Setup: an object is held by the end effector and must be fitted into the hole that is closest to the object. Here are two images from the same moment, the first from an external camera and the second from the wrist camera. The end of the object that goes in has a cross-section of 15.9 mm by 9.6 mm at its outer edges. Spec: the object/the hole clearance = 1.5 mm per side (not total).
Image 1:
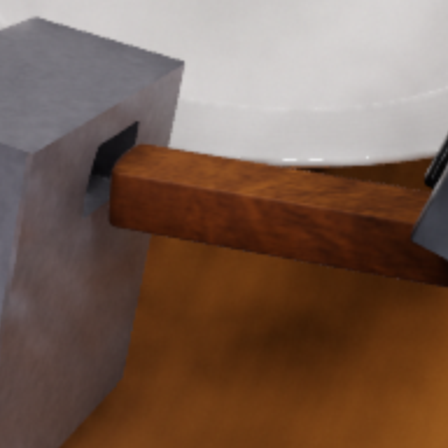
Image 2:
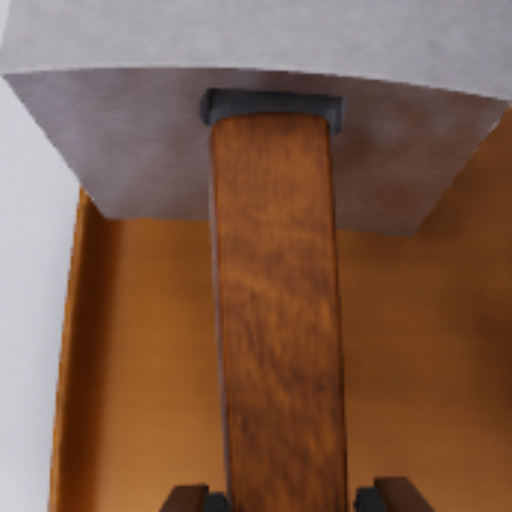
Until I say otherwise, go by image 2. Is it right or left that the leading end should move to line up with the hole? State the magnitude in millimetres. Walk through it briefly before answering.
Leading end at (266, 126), hole at (270, 111)
Gap along the axis ≈ 1.6 mm
Pushed straight in, it lands at (267, 116)
Its miss has a component of 3.2 px left
Scale that way ≈ 7.75 px/mm
Offset = 3.2 / 7.75 = 0.4 mm
=> right, 0.4 mm
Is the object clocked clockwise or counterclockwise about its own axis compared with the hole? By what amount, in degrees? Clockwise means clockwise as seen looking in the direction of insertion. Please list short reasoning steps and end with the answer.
Across its leading end, its midline runs from (207, 131) to (324, 124)
Matched to the hole, that would run from (207, 130) to (324, 125)
So it's rolled about 2° counterclockwise
=> counterclockwise, 2°
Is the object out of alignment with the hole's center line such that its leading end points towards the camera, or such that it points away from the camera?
away
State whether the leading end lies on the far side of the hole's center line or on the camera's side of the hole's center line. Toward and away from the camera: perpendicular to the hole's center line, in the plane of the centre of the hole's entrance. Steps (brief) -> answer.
Image 2: leading end at (266, 126), hole at (270, 111)
Image 1: leading end at (116, 182), hole at (111, 168)
Let g be the gap along the axis, d the offset away from image 2's camera, and s the offset to the right in image 2
s ≈ -0.4 mm
In image 2 it looks 2.2 mm out along the axis: 0.91 g + 0.42 d = 2.2
In image 1 it looks 1.9 mm across the axis (down is positive): 0.93 d - 0.38 s = 1.9
Solving: g = 1.6 mm, d = 1.9 mm
=> far side
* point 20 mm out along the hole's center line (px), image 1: (222, 206)
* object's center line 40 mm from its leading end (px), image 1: (359, 225)
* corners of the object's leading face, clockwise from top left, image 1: (131, 140), (128, 191), (101, 226), (104, 172)
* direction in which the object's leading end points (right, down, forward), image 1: [-0.95, -0.13, 0.29]
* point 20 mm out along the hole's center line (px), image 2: (258, 250)
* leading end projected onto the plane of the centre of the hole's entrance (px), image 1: (108, 179)
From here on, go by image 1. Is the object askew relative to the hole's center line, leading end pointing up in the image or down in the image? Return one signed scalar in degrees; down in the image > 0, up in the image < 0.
9
